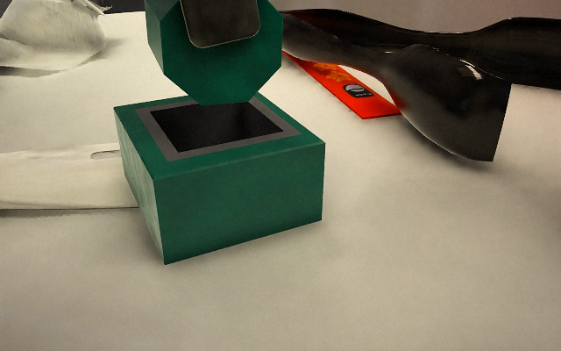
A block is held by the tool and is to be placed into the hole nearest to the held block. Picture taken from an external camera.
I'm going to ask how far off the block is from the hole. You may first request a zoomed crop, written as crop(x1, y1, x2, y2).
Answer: crop(110, 0, 350, 240)
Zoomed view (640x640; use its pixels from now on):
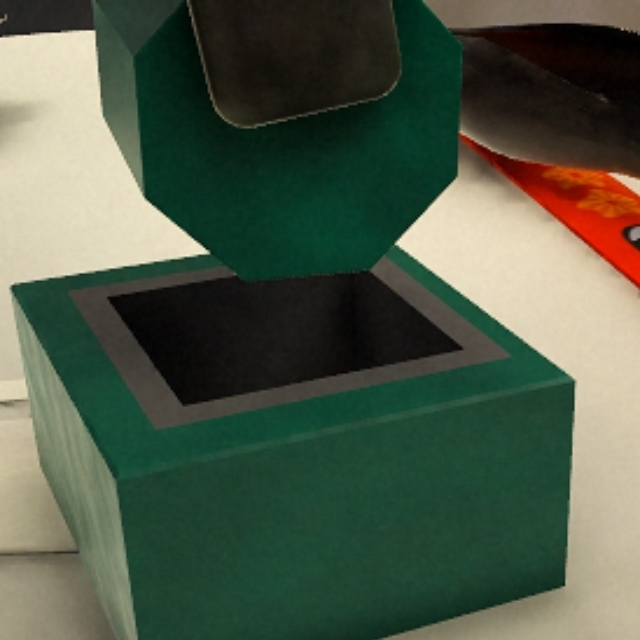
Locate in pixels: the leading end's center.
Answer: [272, 226]
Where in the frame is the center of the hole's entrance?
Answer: [278, 322]
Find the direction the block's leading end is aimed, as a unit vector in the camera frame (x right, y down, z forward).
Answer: [-0.04, 0.87, 0.49]
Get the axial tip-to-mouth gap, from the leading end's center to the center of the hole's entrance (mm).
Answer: 14.5 mm
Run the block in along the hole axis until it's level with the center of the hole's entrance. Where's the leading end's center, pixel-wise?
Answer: [278, 323]
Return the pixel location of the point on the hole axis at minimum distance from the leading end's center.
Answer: [271, 225]
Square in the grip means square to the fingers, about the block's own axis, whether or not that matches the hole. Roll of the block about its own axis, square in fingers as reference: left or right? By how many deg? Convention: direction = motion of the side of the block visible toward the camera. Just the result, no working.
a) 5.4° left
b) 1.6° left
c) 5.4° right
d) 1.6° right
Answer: c
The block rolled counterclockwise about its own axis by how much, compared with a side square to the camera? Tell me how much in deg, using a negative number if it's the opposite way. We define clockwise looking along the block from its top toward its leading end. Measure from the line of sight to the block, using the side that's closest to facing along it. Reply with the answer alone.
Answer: 12.7
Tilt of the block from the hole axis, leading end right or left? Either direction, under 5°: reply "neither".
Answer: neither
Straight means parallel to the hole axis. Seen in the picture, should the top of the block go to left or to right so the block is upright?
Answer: left
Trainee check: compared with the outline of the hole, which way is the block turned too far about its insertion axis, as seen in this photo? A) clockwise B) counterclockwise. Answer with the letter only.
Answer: A
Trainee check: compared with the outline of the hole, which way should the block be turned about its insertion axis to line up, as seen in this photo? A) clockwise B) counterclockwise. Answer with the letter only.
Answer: B
